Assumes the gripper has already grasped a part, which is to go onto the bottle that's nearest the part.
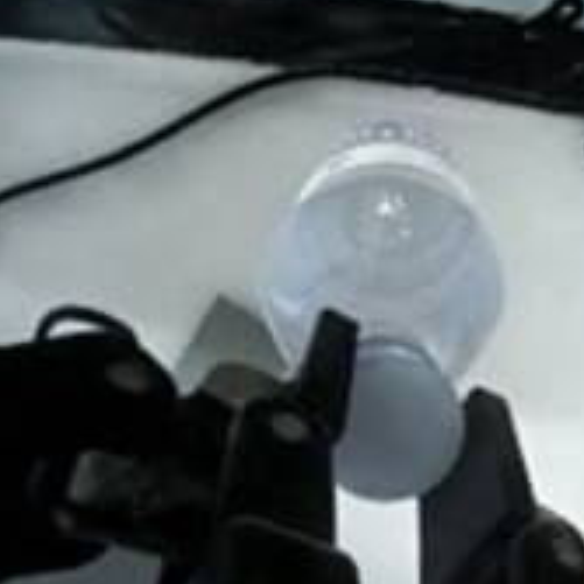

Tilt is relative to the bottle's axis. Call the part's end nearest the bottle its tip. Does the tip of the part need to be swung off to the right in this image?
Yes.
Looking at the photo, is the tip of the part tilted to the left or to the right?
To the left.
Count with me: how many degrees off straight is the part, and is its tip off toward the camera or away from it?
17 degrees, away from the camera.
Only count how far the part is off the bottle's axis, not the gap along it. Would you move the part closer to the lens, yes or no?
No
